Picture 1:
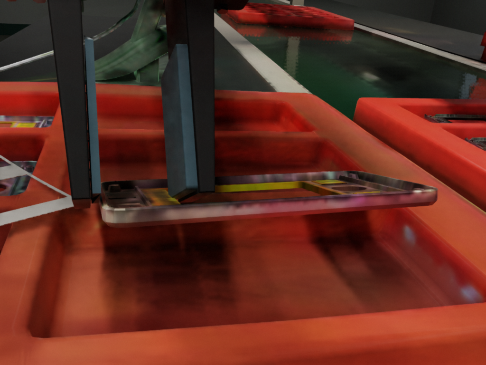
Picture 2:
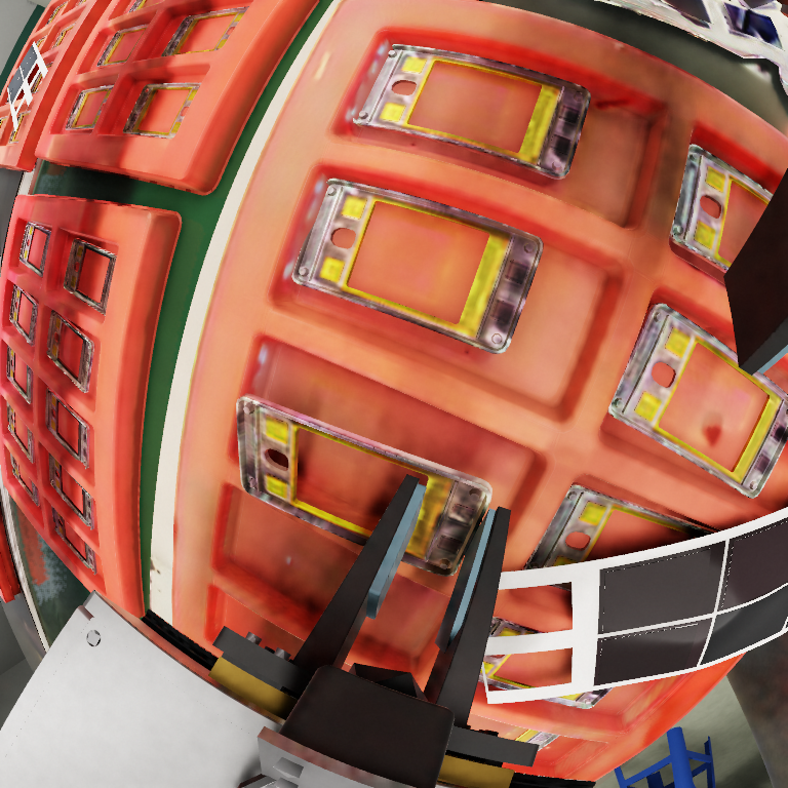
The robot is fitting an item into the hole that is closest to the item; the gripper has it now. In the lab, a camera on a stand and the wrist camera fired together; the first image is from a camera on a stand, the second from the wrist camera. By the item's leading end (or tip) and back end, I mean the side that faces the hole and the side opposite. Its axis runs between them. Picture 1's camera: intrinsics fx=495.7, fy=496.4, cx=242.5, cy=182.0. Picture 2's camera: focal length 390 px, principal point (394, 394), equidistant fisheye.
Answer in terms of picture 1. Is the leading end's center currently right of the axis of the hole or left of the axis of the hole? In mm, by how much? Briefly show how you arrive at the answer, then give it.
Leading end at (261, 200), hole at (258, 251)
Gap along the axis ≈ 15.1 mm
Pushed straight in, it lands at (257, 243)
Its miss has a component of 1.6 px left
Scale that way ≈ 3.18 px/mm
Offset = 1.6 / 3.18 = 0.5 mm
Answer: Left, 0.5 mm
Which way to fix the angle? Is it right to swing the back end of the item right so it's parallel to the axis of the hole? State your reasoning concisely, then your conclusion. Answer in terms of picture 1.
Leading end at (261, 200)
10 mm back along its center line: (261, 168)
If it were straight, that would be at (264, 170)
The difference has a component of 3.1 px left
At about 3.32 px/mm, that's 3.1 / 3.32 = 0.9 mm
Its back end leans asin(0.9 / 10) = 5° that way, so its leading end points right
Answer: Yes
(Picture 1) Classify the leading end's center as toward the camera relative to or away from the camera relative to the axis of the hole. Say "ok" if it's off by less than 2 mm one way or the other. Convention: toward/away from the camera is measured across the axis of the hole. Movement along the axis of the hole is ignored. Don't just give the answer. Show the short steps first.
Picture 1: leading end at (261, 200), hole at (258, 251)
Picture 2: leading end at (349, 486), hole at (369, 463)
Let g be the gap along the axis, d the offset away from picture 1's camera, and s the offset to the right in picture 1
s ≈ -0.5 mm
In picture 1 it looks 15.4 mm out along the axis: 0.85 g + 0.52 d = 15.4
In picture 2 it looks 11.0 mm out along the axis: 0.45 g + 0.89 d + 0.08 s = 11.0
Solving: g = 15.2 mm, d = 4.7 mm
Answer: Away
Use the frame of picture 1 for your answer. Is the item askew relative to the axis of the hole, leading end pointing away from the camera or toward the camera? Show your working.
Leading end at (261, 200)
10 mm back along its center line: (261, 168)
If it were straight, that would be at (264, 170)
The difference has a component of 3.2 px away from the camera
At about 1.24 px/mm, that's 3.2 / 1.24 = 2.6 mm
Its back end leans asin(2.6 / 10) = 15° that way, so its leading end points toward the camera
Answer: Toward
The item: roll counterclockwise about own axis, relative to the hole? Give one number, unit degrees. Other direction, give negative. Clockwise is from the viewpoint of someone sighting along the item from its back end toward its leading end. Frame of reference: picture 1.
5
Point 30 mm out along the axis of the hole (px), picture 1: (267, 161)
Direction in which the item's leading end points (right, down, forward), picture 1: [0.00, 0.99, 0.14]
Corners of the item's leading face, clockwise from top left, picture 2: (243, 388), (497, 481), (454, 571), (247, 484)
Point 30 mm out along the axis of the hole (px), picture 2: (340, 492)
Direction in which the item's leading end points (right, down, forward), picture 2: [0.33, -0.41, 0.85]
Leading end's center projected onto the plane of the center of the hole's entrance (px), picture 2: (363, 472)
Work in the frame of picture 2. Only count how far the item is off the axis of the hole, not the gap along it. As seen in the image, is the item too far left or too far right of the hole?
Too far left
